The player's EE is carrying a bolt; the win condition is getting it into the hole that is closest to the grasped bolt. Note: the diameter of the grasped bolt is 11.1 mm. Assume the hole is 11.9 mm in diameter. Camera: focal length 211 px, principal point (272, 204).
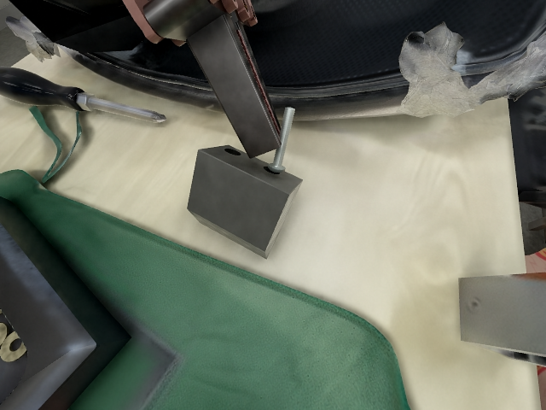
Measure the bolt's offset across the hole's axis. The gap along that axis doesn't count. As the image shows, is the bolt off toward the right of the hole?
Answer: Yes
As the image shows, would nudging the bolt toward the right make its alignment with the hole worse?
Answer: Yes
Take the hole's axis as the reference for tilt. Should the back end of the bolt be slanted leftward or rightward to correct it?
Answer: It should be slanted rightward.
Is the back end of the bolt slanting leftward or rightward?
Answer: It slants leftward.
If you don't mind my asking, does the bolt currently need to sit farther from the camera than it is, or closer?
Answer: farther
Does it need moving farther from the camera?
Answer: Yes.
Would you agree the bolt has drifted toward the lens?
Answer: Yes
